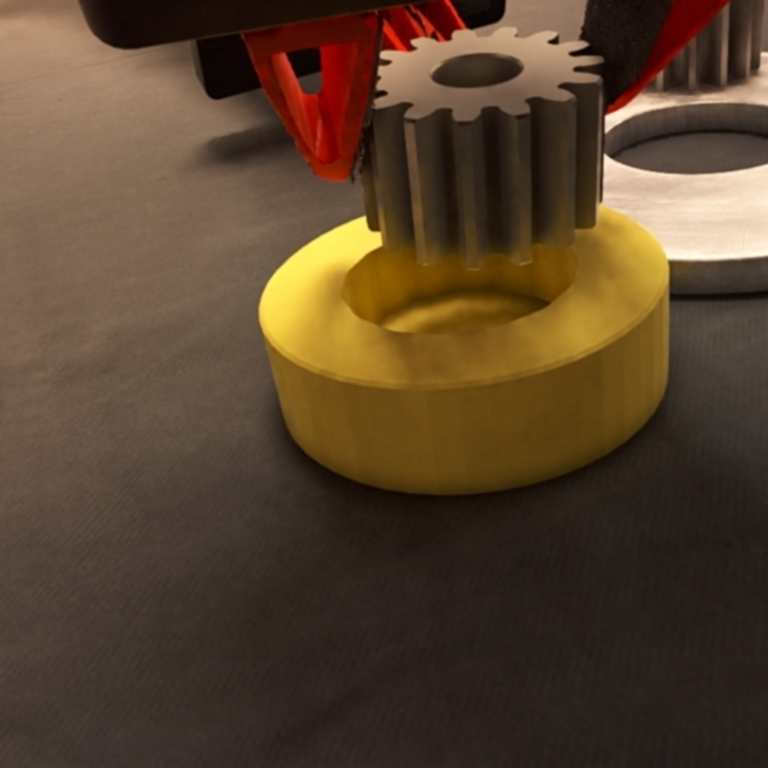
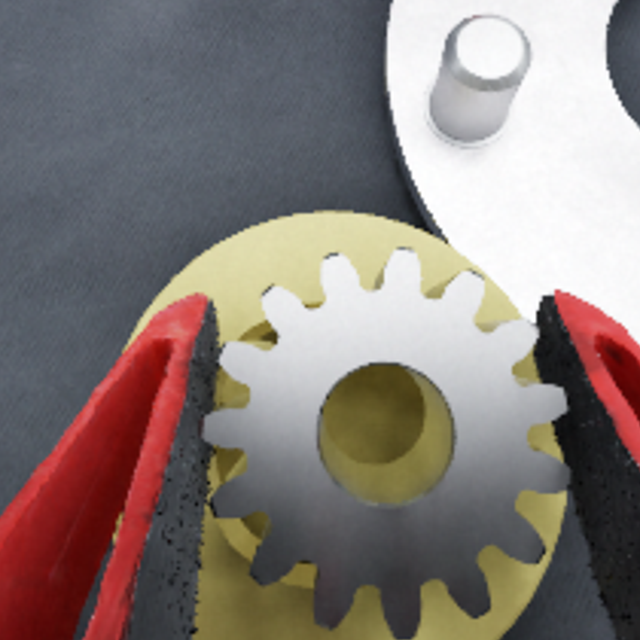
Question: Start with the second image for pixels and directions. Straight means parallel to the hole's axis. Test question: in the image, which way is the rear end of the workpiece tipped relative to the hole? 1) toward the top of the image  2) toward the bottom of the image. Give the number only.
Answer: 2
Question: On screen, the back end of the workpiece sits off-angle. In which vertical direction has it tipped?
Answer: Down
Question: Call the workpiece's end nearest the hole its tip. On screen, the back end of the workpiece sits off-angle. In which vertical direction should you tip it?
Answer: Up
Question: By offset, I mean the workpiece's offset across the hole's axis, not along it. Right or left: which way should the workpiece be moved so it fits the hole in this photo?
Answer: left
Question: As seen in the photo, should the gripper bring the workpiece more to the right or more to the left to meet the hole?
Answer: It should bring it more to the left.
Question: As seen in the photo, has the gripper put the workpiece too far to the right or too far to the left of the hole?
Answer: It has put it too far to the right.
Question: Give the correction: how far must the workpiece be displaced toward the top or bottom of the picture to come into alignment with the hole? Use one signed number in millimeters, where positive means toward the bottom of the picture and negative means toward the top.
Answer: +4.3 mm
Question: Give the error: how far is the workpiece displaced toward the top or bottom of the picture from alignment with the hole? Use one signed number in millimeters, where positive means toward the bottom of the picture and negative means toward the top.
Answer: -4.3 mm
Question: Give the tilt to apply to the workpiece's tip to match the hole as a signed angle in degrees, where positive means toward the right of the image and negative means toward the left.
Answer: +2°
